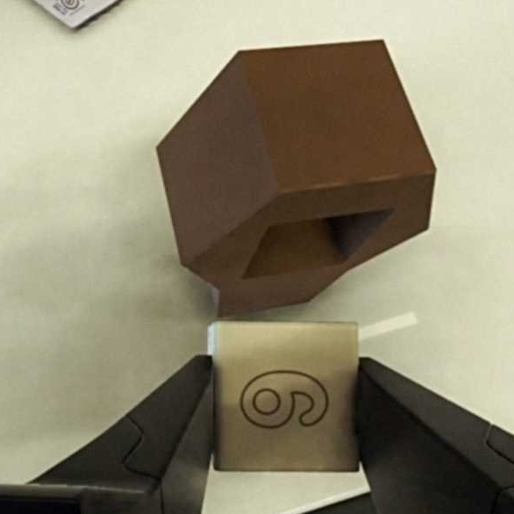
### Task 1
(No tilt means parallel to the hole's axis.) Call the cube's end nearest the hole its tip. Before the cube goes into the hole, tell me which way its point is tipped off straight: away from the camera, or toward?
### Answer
Toward
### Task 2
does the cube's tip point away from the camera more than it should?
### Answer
no
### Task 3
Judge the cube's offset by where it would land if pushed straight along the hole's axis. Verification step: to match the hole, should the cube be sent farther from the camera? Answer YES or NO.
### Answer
YES
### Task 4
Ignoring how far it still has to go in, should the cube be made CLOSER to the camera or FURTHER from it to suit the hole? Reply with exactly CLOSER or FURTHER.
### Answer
FURTHER
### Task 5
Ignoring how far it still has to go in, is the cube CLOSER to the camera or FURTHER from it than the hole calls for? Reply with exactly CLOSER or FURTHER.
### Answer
CLOSER
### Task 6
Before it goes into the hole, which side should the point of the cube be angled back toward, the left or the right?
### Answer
It should be angled back toward the left.
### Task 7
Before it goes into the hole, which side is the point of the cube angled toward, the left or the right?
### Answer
It's angled toward the right.
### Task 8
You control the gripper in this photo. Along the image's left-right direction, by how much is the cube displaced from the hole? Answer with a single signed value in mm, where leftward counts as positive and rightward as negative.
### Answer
+13.9 mm
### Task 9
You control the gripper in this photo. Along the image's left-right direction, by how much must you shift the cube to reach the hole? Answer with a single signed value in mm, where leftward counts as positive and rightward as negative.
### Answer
-13.9 mm
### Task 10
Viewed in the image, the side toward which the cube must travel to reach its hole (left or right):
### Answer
Right
